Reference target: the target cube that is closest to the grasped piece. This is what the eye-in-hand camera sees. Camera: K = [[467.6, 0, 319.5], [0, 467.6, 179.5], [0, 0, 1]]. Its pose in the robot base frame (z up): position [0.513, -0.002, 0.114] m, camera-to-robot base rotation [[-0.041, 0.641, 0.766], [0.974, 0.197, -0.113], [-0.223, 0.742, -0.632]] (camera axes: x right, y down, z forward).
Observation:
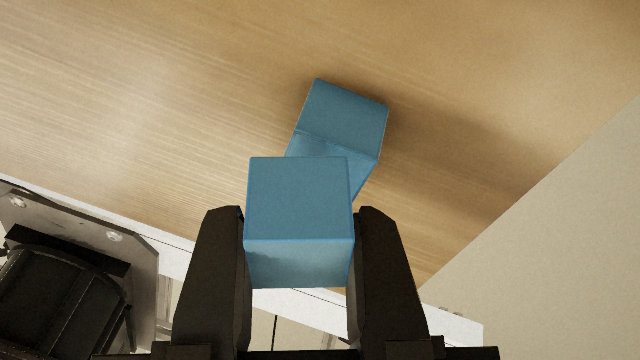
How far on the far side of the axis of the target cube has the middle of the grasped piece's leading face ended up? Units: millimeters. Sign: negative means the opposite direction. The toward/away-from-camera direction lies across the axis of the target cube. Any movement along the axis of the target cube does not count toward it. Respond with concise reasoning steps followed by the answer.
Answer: Leading end at (299, 184), target cube at (322, 173)
Gap along the axis ≈ 14.2 mm
Pushed straight on, it lands at (309, 152)
Its miss has a component of 15.9 px towards the camera
Scale that way ≈ 1.94 px/mm
Offset = 15.9 / 1.94 = 8.2 mm
Answer: -8.2

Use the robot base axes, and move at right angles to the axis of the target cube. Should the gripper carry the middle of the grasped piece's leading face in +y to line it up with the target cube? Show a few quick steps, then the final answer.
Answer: Move right ≈ 6.2 mm, along [0.17, 0.99, 0.00]
Move away from the camera ≈ 8.2 mm, along [0.99, -0.17, 0.00]
y: 6.2 × 0.99 + 8.2 × -0.17 = 4.7 mm
Answer: yes

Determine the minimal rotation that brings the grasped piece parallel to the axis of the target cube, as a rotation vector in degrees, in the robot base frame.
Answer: [15, -2, 0]

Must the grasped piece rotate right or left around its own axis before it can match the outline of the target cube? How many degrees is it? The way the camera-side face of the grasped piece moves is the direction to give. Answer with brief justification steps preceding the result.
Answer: Across its leading end, its midline runs from (252, 184) to (344, 184)
Matched to the target cube, that would run from (253, 177) to (342, 191)
So it's rolled about 15° left
Answer: right, 15°

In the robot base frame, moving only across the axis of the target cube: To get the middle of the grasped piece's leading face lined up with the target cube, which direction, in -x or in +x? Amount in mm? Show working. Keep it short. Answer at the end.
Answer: Move right ≈ 6.2 mm, along [0.17, 0.99, 0.00]
Move away from the camera ≈ 8.2 mm, along [0.99, -0.17, 0.00]
x: 6.2 × 0.17 + 8.2 × 0.99 = 9.2 mm
Answer: +x, 9.2 mm

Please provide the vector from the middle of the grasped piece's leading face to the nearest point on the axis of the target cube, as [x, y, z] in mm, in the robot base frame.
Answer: [9.1, 4.7, 0.0]

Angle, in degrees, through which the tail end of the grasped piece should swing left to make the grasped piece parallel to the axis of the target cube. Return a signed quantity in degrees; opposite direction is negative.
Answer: 15

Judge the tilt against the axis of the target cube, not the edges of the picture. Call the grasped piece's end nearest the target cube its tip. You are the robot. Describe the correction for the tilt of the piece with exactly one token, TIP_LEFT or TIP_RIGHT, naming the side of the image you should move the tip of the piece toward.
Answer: TIP_RIGHT

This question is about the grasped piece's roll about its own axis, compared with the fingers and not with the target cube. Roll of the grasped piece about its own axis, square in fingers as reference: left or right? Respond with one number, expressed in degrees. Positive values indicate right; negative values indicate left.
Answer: 0
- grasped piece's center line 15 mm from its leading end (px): (299, 225)
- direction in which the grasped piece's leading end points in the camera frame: [-0.03, -0.79, 0.62]
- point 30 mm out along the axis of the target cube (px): (300, 245)
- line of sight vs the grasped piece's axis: 52°
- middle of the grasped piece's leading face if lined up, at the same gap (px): (312, 205)
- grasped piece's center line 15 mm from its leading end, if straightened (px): (286, 223)
